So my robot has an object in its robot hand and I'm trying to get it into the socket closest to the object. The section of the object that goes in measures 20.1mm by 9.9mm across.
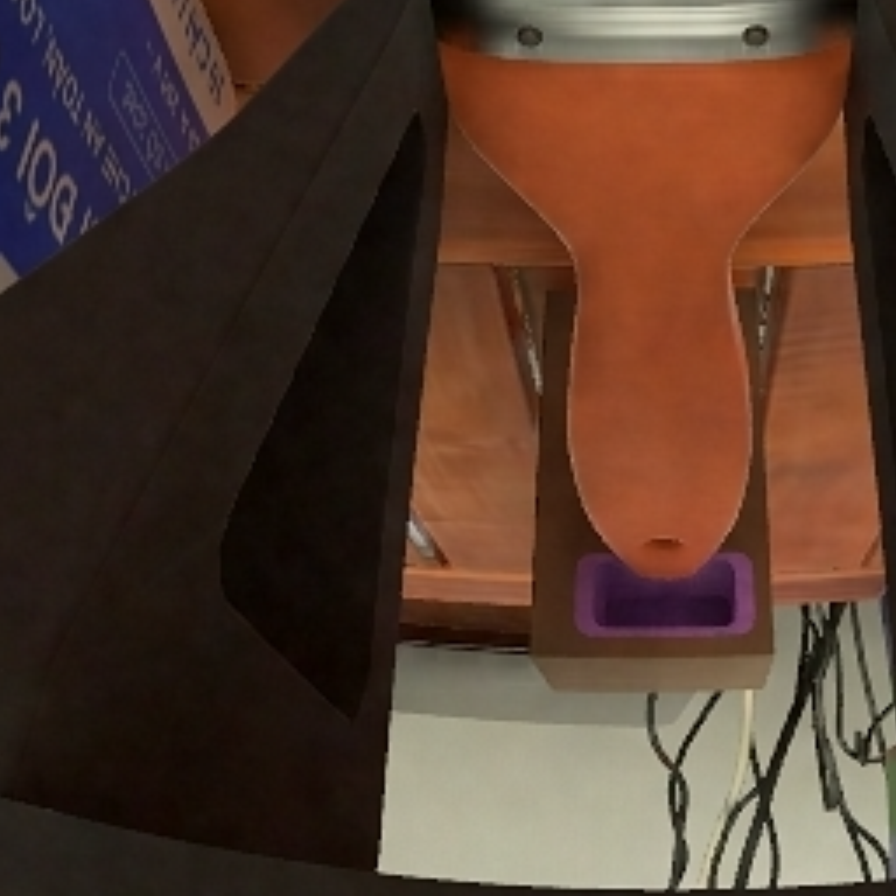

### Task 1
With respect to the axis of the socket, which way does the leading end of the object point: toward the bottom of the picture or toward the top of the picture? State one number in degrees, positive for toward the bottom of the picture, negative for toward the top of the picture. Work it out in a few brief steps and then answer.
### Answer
Leading end at (665, 560)
50 mm back along its center line: (659, 404)
If it were straight, that would be at (657, 460)
The difference has a component of 57.4 px toward the top of the picture
At about 7.63 px/mm, that's 57.4 / 7.63 = 7.5 mm
Its back end leans asin(7.5 / 50) = 9° that way, so its leading end points toward the bottom of the picture
=> 9
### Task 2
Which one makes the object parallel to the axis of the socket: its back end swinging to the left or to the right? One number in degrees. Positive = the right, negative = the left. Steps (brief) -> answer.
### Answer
Leading end at (665, 560)
50 mm back along its center line: (659, 404)
If it were straight, that would be at (657, 460)
The difference has a component of 1.7 px to the right
At about 8.63 px/mm, that's 1.7 / 8.63 = 0.2 mm
Its back end leans asin(0.2 / 50) = 0° that way
=> 0
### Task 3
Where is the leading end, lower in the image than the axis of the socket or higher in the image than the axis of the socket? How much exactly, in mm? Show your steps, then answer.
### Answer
Leading end at (665, 560), socket at (664, 594)
Gap along the axis ≈ 5.8 mm
Pushed straight in, it lands at (666, 569)
Its miss has a component of 25.7 px toward the top of the picture
Scale that way ≈ 5.97 px/mm
Offset = 25.7 / 5.97 = 4.3 mm
=> 4.3 mm higher
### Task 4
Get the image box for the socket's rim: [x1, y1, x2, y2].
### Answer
[592, 560, 737, 627]
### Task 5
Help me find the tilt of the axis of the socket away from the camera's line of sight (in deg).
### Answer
13
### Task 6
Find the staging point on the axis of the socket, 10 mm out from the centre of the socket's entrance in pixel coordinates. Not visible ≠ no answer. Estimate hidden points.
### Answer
(663, 580)
